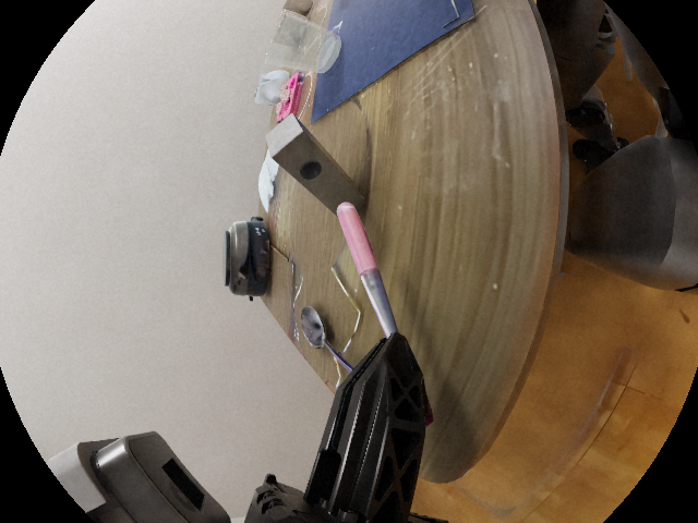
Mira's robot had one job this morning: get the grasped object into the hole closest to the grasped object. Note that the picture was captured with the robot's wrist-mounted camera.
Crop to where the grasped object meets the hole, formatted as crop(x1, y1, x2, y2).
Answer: crop(240, 140, 370, 270)
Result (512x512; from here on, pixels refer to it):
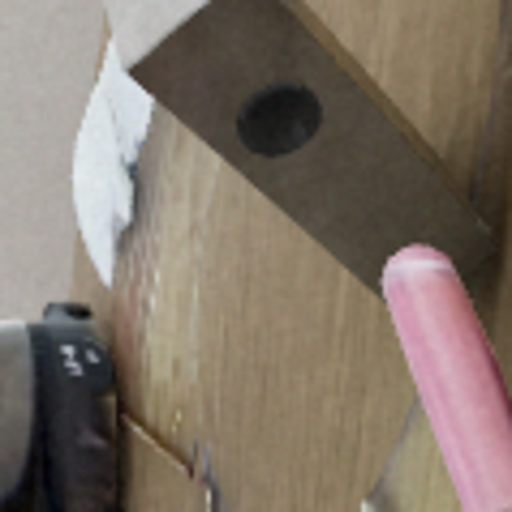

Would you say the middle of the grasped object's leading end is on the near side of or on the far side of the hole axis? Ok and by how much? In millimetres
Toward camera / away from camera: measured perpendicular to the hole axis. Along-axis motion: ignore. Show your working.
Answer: Leading end at x=409, y=256, hole at x=279, y=120
Gap along the axis ≈ 33.3 mm
Pushed straight in, it lands at x=342, y=136
Its miss has a component of 43.4 px to the far side
Scale that way ≈ 4.9 px/mm
Offset = 43.4 / 4.9 = 8.9 mm
Answer: 8.9 mm to the far side

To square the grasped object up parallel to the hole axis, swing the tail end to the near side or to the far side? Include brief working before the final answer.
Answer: If it were straight, the grasped object would be seen about 44° from end-on
It's seen about 52° from end-on
Its tail end leans 52 - 44 = 8° to the far side, so its leading end points to the near side
Answer: near side

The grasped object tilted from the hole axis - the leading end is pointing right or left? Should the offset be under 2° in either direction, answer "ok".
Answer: right
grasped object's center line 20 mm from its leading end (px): x=452, y=368
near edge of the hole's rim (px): x=261, y=88
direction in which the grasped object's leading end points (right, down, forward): [-0.29, -0.85, 0.43]
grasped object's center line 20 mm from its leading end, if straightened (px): x=461, y=351
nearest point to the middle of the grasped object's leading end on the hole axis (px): x=338, y=241
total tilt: 10°
